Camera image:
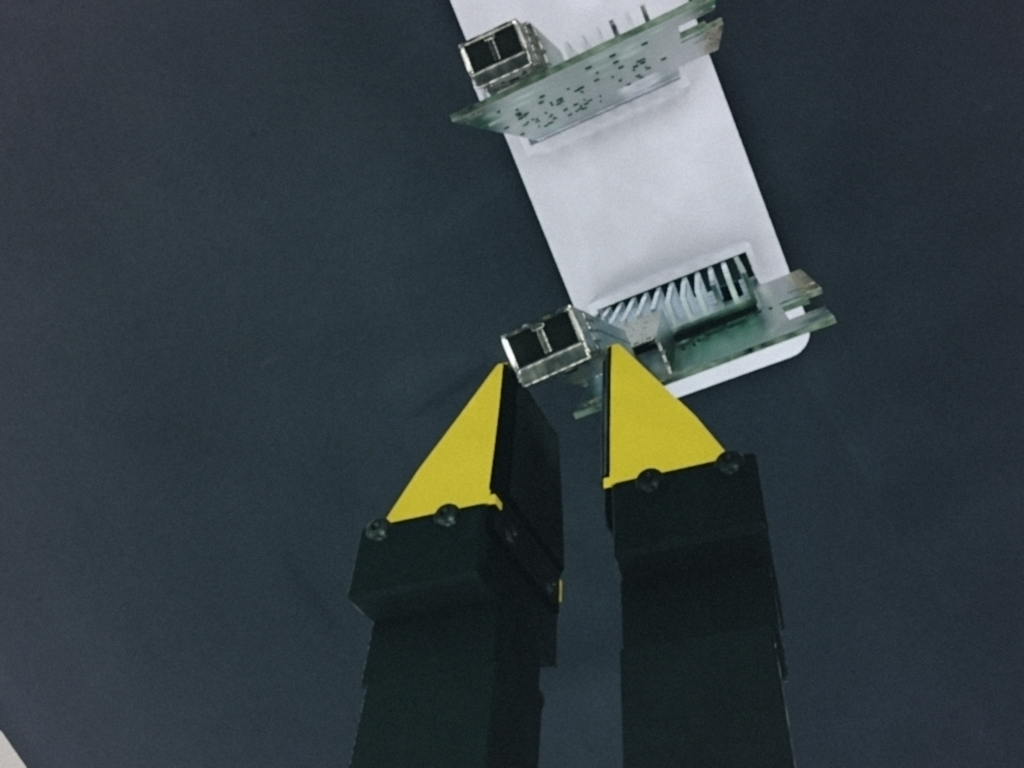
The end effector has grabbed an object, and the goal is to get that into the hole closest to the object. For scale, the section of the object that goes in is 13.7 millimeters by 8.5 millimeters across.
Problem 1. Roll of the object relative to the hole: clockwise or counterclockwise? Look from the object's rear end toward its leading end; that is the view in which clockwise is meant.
Counterclockwise
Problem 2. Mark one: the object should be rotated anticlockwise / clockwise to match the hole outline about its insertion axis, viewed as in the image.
clockwise
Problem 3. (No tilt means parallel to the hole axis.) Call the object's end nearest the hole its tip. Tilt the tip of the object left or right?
Left
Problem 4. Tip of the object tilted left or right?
Right
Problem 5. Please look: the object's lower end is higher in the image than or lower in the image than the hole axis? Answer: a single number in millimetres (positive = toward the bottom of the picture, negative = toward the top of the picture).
-2.9
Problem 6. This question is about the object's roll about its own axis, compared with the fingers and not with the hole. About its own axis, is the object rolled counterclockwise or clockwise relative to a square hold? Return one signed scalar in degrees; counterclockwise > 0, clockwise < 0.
11
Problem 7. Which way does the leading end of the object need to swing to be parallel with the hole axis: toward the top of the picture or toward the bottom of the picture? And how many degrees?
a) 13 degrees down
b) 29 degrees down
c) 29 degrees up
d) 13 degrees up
d
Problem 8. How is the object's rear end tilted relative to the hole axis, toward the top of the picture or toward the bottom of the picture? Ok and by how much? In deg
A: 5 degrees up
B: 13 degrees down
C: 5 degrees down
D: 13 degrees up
D
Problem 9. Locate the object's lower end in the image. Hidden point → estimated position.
[605, 358]
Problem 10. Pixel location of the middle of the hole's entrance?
[634, 369]
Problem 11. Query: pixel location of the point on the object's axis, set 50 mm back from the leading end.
[553, 345]
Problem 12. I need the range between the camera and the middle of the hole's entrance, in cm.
21.9 cm
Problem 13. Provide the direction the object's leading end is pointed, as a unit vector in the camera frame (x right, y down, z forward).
[0.28, 0.02, 0.96]
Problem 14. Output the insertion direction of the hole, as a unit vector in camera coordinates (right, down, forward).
[0.19, -0.21, 0.96]
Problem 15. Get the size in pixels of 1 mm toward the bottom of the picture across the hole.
4.2
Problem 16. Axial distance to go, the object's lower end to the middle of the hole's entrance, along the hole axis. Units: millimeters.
Can't tell exactly when looking along the axis: roughly 0 to 22 mm. A look from the side would settle it.
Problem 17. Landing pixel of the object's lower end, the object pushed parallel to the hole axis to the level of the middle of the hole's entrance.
[606, 355]
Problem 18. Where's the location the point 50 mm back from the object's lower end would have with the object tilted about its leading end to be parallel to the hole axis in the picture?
[579, 411]
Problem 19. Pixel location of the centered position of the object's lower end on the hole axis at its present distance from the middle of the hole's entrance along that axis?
[633, 372]
